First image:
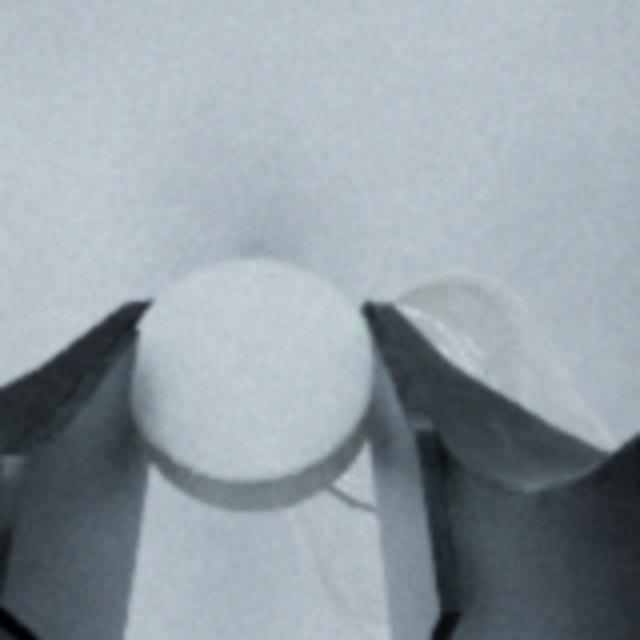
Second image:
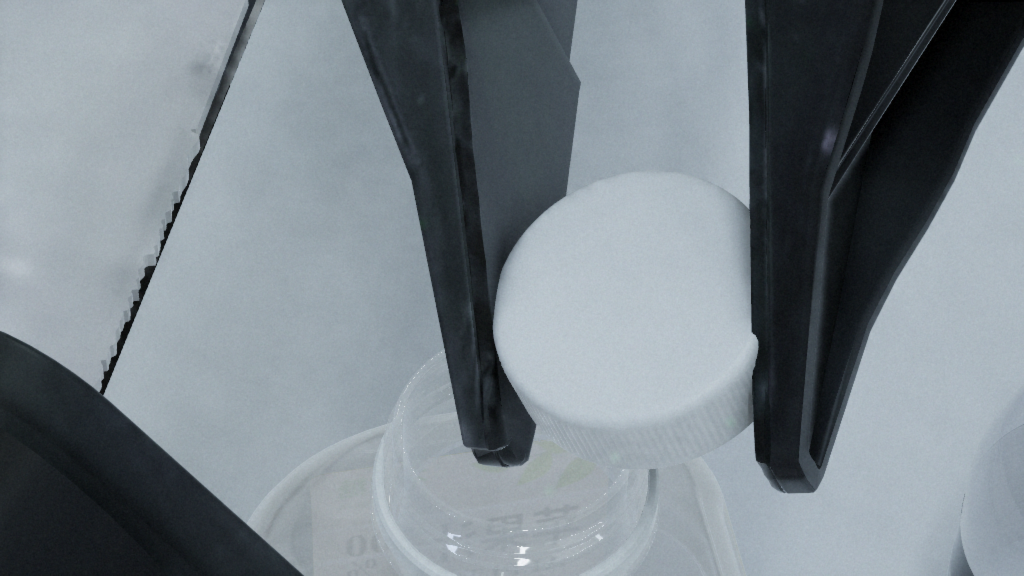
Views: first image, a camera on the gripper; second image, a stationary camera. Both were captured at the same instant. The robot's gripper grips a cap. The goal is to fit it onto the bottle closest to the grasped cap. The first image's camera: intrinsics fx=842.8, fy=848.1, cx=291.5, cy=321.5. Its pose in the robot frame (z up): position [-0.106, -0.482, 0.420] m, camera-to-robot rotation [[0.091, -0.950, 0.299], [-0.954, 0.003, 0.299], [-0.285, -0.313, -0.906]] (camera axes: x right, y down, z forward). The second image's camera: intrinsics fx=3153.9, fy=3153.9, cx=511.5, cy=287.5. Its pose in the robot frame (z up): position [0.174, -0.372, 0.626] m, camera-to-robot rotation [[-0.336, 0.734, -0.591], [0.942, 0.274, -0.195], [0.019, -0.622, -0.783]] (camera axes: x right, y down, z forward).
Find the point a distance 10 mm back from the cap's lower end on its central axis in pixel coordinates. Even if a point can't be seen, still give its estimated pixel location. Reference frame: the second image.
(635, 302)
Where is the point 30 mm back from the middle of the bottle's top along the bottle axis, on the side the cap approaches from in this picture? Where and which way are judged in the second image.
(522, 294)
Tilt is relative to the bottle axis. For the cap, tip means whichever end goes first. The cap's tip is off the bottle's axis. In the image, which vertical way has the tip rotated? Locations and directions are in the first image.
Down
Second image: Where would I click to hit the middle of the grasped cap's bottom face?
(654, 338)
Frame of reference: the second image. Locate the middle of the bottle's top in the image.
(517, 428)
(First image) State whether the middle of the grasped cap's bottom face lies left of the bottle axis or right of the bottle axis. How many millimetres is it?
left, 17 mm
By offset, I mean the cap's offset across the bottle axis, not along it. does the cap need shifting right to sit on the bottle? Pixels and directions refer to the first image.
yes
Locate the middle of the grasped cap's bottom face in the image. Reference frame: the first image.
(254, 396)
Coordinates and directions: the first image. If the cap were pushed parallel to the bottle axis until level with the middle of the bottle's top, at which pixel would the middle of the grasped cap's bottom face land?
(291, 423)
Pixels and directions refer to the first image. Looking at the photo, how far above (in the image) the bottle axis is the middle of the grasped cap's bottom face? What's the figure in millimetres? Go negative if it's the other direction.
-4
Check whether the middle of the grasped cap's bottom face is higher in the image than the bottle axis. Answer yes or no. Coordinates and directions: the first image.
no
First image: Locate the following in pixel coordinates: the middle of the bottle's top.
(383, 395)
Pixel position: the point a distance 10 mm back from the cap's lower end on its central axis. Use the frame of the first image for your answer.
(251, 367)
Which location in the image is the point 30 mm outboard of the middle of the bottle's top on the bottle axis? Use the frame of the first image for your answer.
(345, 348)
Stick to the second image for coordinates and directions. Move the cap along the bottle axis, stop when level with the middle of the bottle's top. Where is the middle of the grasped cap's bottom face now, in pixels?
(646, 431)
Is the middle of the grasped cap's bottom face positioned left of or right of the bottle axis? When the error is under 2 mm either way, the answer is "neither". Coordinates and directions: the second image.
right
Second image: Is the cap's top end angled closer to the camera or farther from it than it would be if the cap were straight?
It's angled closer to the camera.
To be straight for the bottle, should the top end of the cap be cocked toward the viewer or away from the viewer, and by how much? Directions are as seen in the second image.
Away from the viewer, 9.4°
